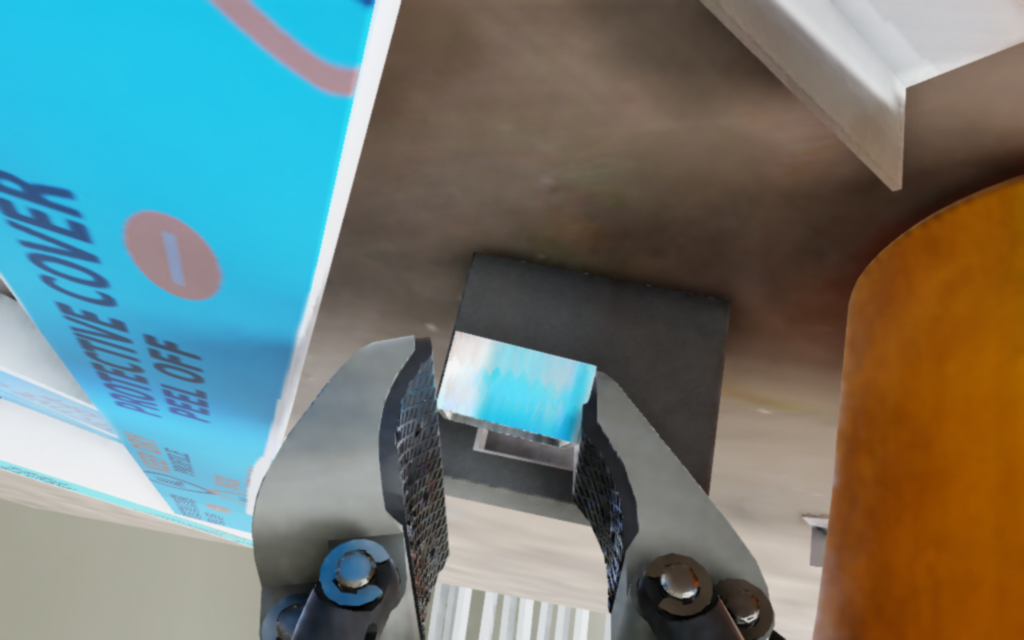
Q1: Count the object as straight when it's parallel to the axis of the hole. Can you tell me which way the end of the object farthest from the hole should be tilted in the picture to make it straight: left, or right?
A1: Left
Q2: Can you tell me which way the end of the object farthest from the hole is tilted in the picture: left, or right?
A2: Right
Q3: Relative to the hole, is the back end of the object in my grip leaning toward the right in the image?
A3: Yes
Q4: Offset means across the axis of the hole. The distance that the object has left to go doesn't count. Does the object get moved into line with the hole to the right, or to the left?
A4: right
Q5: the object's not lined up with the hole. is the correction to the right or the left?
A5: to the right
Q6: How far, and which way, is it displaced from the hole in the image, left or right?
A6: 7.2 mm left
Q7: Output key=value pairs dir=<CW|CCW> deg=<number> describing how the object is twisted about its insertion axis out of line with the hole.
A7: dir=CW deg=2
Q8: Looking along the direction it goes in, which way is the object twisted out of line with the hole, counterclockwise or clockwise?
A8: It's twisted 2° clockwise out of line.
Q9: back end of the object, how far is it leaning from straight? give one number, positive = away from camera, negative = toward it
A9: -12°
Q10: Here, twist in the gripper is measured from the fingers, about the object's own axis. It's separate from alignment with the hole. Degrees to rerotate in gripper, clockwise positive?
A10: -16°
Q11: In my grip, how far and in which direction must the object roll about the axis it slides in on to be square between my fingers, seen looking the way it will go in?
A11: 16° counterclockwise
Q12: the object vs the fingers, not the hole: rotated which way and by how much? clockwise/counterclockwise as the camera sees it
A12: clockwise, 16°
